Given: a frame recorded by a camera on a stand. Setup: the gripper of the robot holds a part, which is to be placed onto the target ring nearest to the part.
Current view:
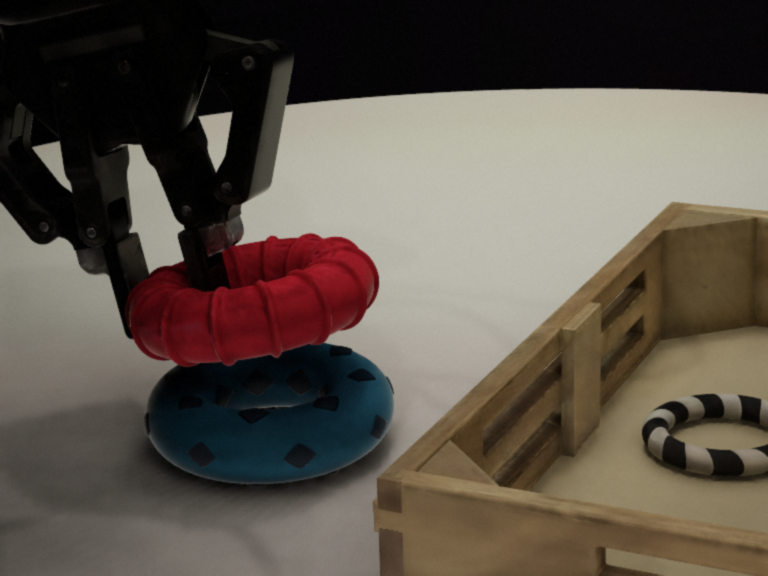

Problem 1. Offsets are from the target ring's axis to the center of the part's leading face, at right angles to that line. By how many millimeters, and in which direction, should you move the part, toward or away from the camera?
2.6 mm away from the camera
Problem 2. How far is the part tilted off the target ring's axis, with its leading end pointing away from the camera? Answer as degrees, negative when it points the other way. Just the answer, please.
-5
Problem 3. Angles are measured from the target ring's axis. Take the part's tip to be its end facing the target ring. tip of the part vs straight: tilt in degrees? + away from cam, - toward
-5°
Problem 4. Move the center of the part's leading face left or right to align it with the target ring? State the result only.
Right
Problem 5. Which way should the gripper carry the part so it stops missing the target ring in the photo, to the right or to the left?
It should carry it to the right.
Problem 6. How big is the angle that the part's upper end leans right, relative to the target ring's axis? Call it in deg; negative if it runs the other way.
-7
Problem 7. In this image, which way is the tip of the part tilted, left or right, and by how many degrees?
Right, 7 degrees
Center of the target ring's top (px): (268, 373)
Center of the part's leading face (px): (259, 333)
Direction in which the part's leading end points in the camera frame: [0.17, 0.95, 0.26]
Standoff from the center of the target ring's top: 17.9 mm
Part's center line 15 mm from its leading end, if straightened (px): (256, 296)
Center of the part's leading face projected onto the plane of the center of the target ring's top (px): (262, 376)
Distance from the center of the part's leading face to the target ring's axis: 3.4 mm
